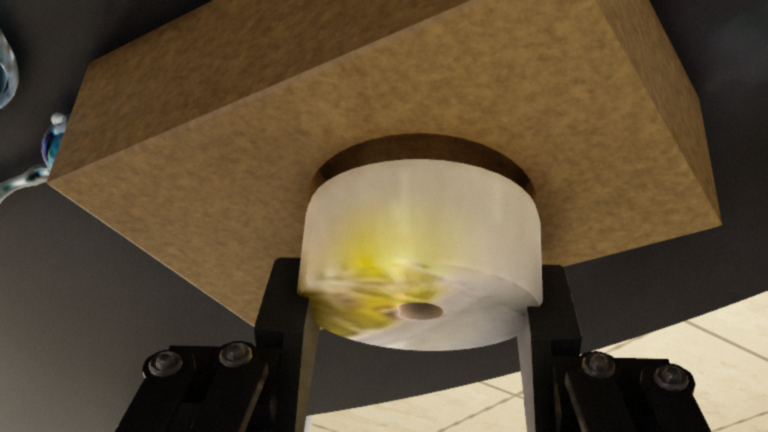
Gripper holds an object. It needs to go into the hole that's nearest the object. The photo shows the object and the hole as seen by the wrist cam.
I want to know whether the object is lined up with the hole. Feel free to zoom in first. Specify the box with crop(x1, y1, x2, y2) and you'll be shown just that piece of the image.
crop(190, 0, 600, 410)
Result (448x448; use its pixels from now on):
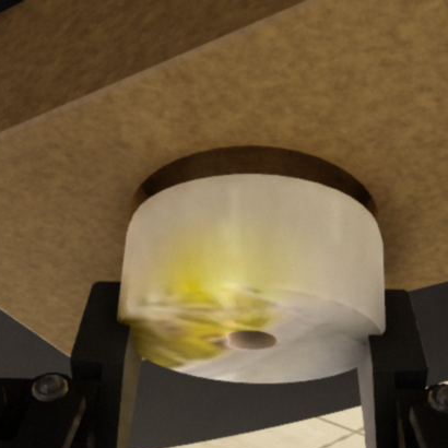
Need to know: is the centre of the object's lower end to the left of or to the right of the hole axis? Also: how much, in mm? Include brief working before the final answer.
Leading end at (254, 236), hole at (253, 226)
Gap along the axis ≈ 4.5 mm
Pushed straight in, it lands at (255, 214)
Its miss has a component of 1.2 px to the right
Scale that way ≈ 5.99 px/mm
Offset = 1.2 / 5.99 = 0.2 mm
=> 0.2 mm right
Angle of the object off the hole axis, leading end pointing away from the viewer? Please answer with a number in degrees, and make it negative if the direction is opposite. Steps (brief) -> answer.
If it were straight, the object would be seen about 54° from end-on
It's seen about 63° from end-on
Its tail end leans 63 - 54 = 9° away from the viewer, so its leading end points toward the viewer
=> -9
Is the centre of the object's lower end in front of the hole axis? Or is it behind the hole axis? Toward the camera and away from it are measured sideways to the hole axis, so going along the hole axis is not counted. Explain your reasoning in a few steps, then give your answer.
Leading end at (254, 236), hole at (253, 226)
Gap along the axis ≈ 4.5 mm
Pushed straight in, it lands at (255, 214)
Its miss has a component of 11.9 px toward the viewer
Scale that way ≈ 3.57 px/mm
Offset = 11.9 / 3.57 = 3.3 mm
=> in front
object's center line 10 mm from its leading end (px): (252, 292)
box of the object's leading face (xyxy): [129, 172, 381, 289]
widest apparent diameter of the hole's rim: 250 px
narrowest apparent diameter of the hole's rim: 147 px
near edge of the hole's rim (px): (257, 143)
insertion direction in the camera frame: [0.07, -0.81, 0.58]
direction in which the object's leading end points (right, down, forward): [0.05, -0.89, 0.46]
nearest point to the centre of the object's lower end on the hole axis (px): (252, 248)
